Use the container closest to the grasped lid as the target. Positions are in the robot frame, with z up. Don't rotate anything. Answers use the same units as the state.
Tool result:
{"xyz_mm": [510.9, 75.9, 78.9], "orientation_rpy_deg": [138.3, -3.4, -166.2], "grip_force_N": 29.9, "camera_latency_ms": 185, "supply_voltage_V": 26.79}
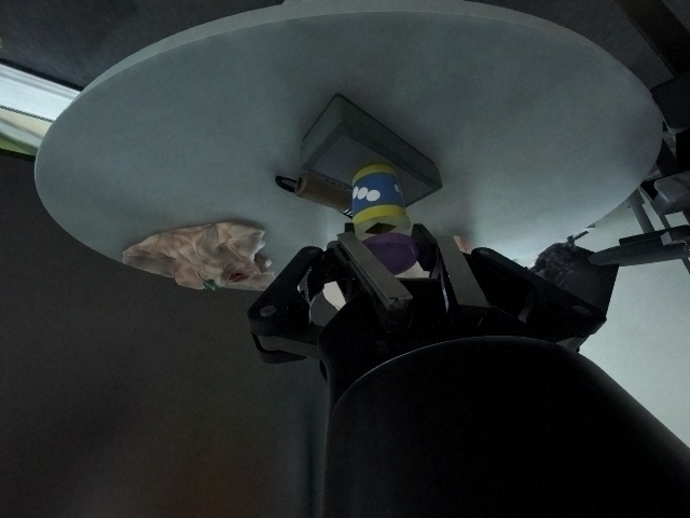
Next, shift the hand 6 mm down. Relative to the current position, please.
[0.0, 0.0, -6.0]
